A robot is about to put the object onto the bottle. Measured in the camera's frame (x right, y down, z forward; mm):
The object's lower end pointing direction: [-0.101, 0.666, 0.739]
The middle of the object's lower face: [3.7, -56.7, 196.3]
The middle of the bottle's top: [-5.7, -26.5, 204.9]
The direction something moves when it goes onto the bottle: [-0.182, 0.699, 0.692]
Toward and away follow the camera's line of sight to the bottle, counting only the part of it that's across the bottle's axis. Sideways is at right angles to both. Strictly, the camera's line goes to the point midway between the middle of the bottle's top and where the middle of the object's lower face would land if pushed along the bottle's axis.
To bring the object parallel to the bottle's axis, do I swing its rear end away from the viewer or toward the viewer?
Away
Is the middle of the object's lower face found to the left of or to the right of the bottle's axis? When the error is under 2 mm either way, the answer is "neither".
Right
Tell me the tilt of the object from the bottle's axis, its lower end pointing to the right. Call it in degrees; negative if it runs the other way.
4
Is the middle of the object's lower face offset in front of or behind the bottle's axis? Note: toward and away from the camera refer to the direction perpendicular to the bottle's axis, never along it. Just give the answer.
Behind
